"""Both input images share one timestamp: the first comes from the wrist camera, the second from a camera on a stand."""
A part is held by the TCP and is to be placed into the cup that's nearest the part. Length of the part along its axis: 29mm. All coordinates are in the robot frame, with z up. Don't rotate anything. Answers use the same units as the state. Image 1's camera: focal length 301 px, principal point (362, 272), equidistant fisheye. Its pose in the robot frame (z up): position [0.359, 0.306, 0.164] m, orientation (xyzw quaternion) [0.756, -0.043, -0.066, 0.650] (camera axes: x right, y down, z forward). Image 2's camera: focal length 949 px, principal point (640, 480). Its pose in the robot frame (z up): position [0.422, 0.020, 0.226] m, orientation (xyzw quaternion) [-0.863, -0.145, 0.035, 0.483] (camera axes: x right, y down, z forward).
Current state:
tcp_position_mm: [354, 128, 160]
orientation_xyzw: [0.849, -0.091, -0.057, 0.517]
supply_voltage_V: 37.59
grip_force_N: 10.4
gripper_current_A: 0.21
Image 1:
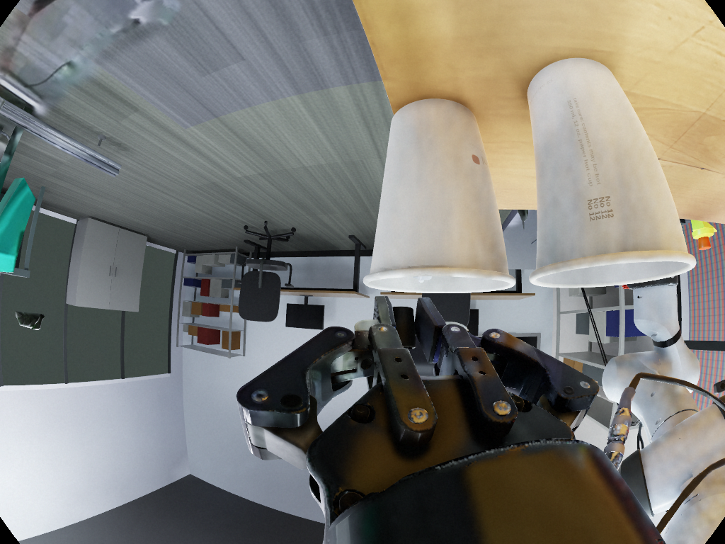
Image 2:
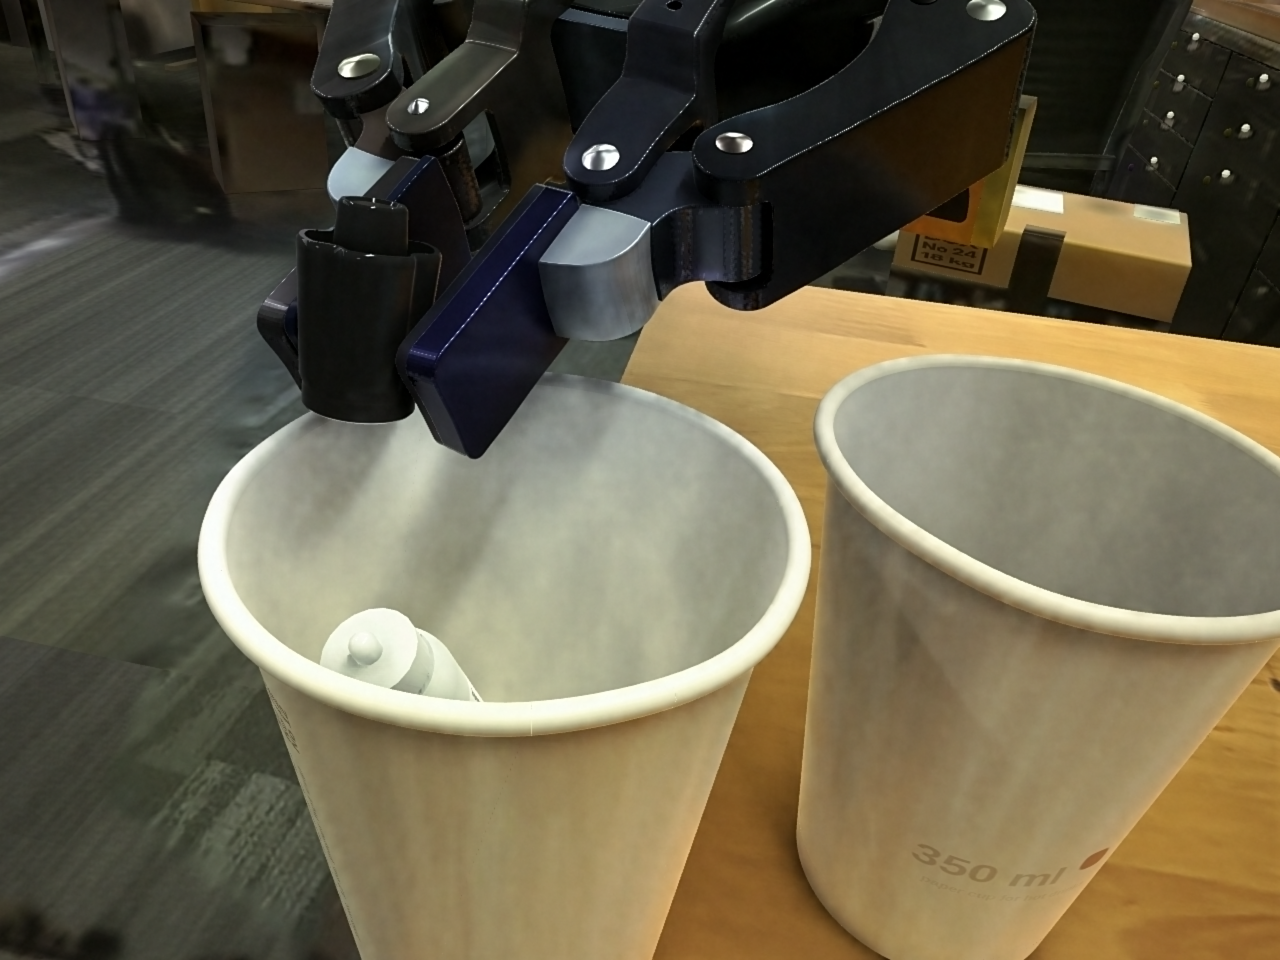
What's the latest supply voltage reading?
37.59 V
